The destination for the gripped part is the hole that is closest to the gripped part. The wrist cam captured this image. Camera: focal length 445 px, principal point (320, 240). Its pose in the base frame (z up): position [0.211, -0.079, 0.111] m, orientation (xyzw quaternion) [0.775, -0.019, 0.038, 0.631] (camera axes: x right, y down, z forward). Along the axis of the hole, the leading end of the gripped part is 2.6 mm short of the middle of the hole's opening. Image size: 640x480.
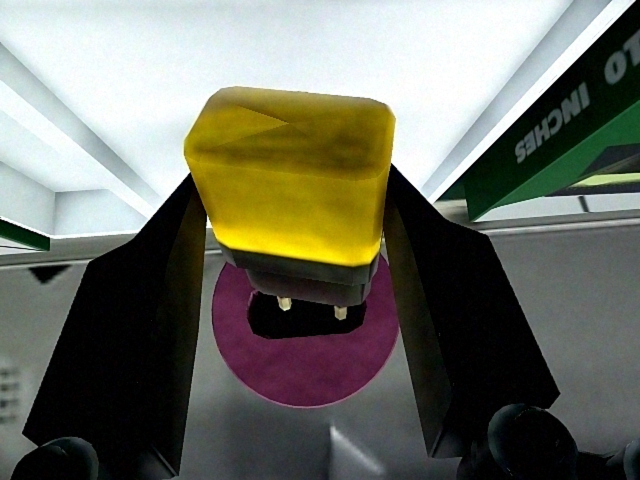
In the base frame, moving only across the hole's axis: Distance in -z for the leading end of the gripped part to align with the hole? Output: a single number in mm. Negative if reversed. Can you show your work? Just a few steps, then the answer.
Move right ≈ -2.2 mm, along [1.00, 0.00, 0.08]
Move down in the image ≈ -1.3 mm, along [-0.08, 0.00, 1.00]
z: -2.2 × 0.08 + -1.3 × 1.0 = -1.5 mm
So: 1.5
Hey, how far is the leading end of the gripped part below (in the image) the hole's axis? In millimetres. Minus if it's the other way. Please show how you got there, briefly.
Leading end at (313, 311), hole at (306, 308)
Gap along the axis ≈ 2.6 mm
Pushed straight in, it lands at (313, 312)
Its miss has a component of 4.0 px down in the image
Scale that way ≈ 3.09 px/mm
Offset = 4.0 / 3.09 = 1.3 mm
So: 1.3
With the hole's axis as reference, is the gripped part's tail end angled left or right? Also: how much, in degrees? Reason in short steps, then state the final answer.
Leading end at (313, 311)
50 mm back along its center line: (300, 212)
If it were straight, that would be at (314, 301)
The difference has a component of 14.3 px left
At about 4.53 px/mm, that's 14.3 / 4.53 = 3.2 mm
Its tail end leans asin(3.2 / 50) = 4° that way, so its leading end points right
So: 4 deg left
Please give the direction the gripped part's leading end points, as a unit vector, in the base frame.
[0.03, -0.91, 0.42]
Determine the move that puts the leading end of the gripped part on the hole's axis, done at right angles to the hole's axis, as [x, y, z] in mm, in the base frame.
[-2.1, 0.0, -1.5]
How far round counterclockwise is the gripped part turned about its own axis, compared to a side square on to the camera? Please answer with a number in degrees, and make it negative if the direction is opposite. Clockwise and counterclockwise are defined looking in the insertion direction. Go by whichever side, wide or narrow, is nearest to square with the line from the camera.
-19
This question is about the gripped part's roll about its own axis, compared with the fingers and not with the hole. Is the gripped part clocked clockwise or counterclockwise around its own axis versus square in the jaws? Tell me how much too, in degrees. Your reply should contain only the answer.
16 deg clockwise
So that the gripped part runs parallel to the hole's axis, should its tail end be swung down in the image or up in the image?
Down
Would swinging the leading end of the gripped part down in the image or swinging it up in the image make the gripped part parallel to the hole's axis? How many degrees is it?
24 deg up
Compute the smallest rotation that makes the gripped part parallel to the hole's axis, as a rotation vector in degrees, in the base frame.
[25, 0, -2]
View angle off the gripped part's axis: 27 deg
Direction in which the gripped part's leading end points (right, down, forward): [0.05, 0.59, 0.81]
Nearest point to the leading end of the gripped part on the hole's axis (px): (306, 307)
